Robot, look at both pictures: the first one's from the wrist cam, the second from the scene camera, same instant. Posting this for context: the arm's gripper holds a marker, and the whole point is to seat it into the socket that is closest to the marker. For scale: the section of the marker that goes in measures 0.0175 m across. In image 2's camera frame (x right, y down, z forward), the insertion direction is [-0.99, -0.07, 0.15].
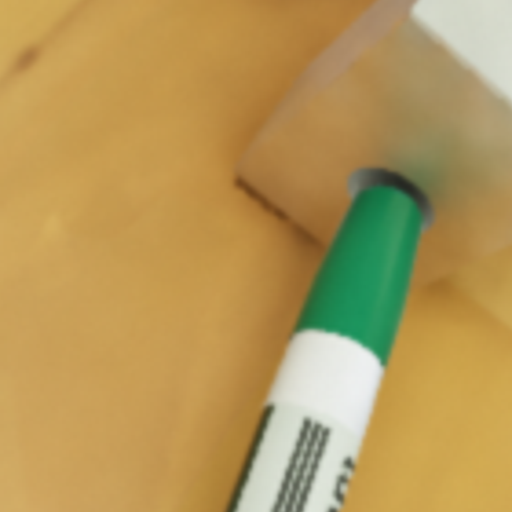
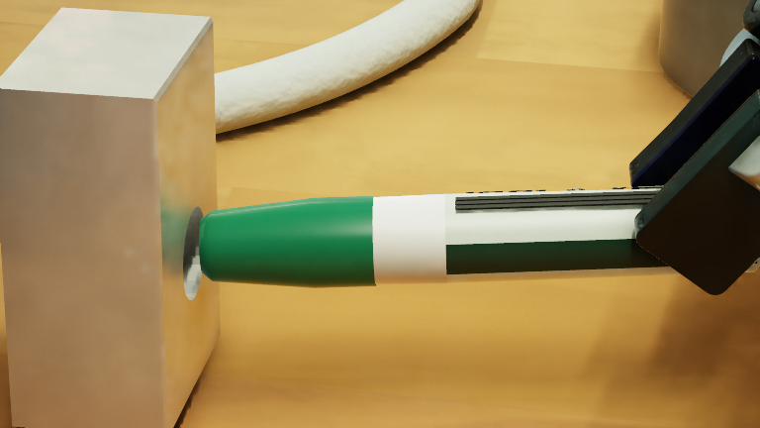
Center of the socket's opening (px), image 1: (390, 201)
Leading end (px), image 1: (390, 204)
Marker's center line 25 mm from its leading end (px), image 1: (349, 313)
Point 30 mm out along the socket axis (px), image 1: (319, 322)
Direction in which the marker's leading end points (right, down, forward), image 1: [0.32, -0.80, 0.50]
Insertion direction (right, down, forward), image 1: [0.45, -0.74, 0.50]
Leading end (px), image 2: (202, 246)
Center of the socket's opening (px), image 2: (194, 253)
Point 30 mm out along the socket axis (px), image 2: (344, 264)
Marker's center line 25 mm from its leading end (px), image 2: (329, 243)
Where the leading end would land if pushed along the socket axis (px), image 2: (193, 245)
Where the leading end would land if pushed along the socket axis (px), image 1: (394, 198)
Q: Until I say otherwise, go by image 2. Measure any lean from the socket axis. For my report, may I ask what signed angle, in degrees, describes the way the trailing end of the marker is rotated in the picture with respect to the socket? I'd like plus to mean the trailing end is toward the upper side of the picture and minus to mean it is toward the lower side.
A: +6°
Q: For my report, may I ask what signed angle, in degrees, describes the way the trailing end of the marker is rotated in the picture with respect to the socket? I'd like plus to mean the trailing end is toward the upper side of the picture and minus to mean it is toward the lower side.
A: +6°
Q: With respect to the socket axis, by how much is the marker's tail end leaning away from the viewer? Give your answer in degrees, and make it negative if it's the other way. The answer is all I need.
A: 6
